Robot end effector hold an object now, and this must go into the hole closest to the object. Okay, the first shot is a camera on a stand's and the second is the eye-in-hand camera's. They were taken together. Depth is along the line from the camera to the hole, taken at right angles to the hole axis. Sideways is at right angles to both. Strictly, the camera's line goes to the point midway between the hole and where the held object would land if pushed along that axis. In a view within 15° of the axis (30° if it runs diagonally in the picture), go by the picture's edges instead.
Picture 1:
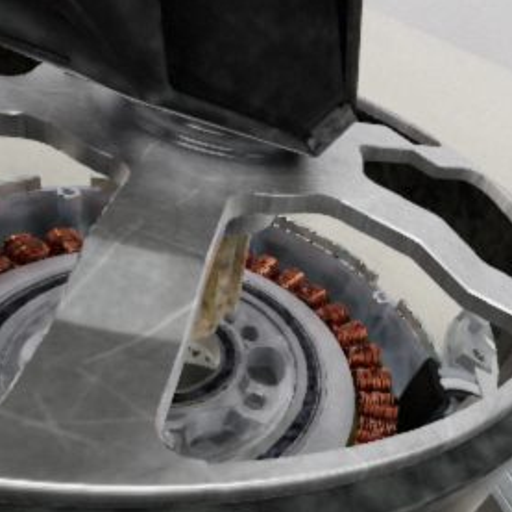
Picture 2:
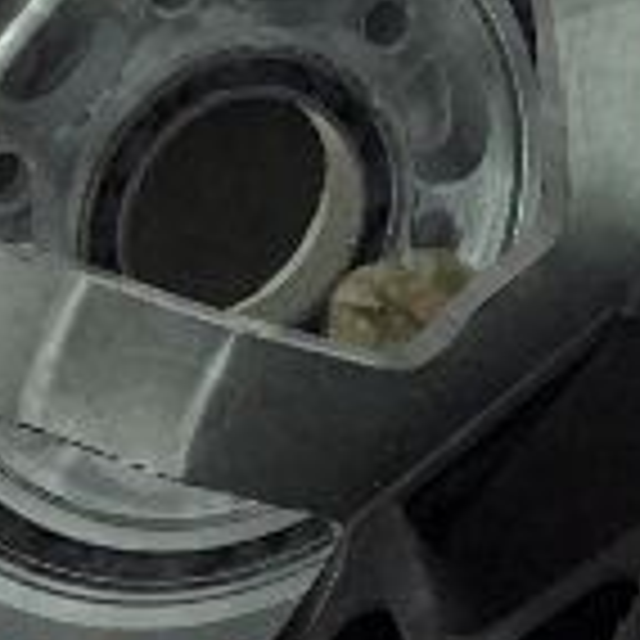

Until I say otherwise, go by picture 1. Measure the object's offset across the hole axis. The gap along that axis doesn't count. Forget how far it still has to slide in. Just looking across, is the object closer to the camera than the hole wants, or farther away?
closer
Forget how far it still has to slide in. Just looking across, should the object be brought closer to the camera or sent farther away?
farther away
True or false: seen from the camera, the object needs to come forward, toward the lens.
False
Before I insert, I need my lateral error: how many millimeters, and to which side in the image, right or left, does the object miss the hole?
2.8 mm, right
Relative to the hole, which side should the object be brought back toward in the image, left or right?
Left
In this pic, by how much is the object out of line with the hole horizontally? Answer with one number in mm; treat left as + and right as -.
-2.8 mm
